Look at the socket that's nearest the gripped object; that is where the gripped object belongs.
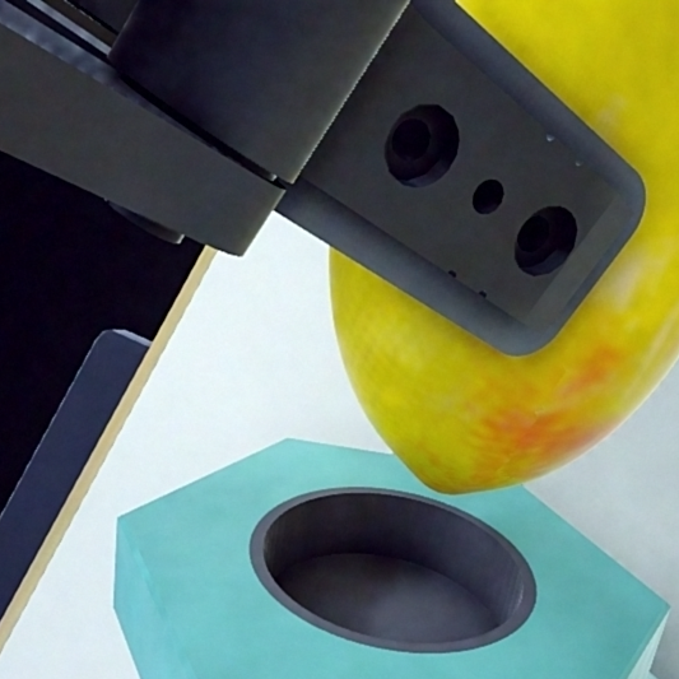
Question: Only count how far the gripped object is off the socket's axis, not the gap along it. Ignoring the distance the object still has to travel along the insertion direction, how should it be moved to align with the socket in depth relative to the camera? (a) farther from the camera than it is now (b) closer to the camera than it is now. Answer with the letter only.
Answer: b
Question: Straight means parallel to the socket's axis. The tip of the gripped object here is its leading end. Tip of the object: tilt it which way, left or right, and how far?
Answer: 5.6° to the right
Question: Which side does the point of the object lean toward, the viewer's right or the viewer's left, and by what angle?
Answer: The viewer's left, 5.6°
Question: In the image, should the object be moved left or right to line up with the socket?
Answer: Left
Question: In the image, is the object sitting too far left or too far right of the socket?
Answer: Right
